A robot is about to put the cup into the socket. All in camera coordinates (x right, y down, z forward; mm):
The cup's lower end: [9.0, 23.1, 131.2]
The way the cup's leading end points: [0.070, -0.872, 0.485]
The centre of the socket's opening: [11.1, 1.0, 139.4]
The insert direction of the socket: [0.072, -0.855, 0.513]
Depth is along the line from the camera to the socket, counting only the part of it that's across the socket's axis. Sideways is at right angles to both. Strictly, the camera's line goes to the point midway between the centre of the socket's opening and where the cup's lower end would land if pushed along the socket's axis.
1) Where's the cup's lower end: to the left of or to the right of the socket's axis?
Left
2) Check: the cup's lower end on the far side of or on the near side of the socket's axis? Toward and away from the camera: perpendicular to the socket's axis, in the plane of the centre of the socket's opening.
Far side
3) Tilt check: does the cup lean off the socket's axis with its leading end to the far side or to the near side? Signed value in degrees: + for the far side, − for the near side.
-2
